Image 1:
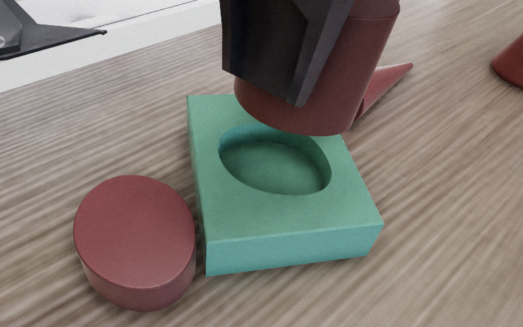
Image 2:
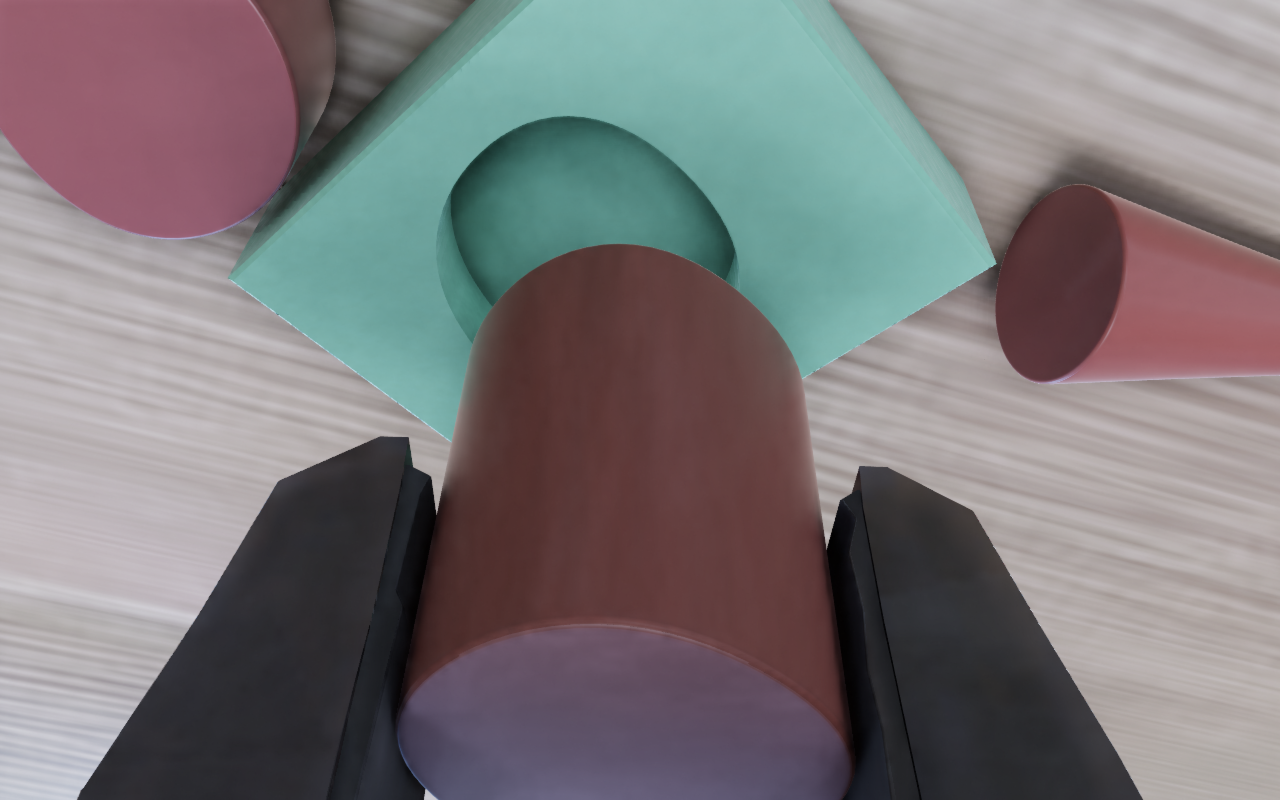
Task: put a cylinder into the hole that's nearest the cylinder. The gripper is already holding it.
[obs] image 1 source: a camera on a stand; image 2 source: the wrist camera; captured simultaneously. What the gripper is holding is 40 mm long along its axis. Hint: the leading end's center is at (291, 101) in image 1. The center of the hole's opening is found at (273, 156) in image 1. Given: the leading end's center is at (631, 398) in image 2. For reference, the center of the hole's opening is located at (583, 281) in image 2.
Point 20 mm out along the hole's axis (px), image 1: (282, 113)
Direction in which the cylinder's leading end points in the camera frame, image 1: [-0.17, 0.65, 0.74]
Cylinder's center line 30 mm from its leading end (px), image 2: (616, 658)
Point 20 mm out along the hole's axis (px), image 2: (570, 393)
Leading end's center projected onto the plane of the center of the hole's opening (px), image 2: (638, 282)
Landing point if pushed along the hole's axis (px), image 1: (281, 146)

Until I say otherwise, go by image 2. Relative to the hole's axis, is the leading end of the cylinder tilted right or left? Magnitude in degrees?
0°

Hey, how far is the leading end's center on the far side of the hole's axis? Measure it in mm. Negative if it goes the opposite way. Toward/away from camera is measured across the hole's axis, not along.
-0.6

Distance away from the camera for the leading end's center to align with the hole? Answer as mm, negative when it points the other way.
0.6

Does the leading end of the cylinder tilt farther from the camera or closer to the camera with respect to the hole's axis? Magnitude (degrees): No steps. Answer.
Closer, 4°

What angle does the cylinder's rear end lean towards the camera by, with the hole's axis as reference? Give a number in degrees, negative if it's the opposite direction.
-4

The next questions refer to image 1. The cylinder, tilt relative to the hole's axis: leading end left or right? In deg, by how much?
Left, 3°
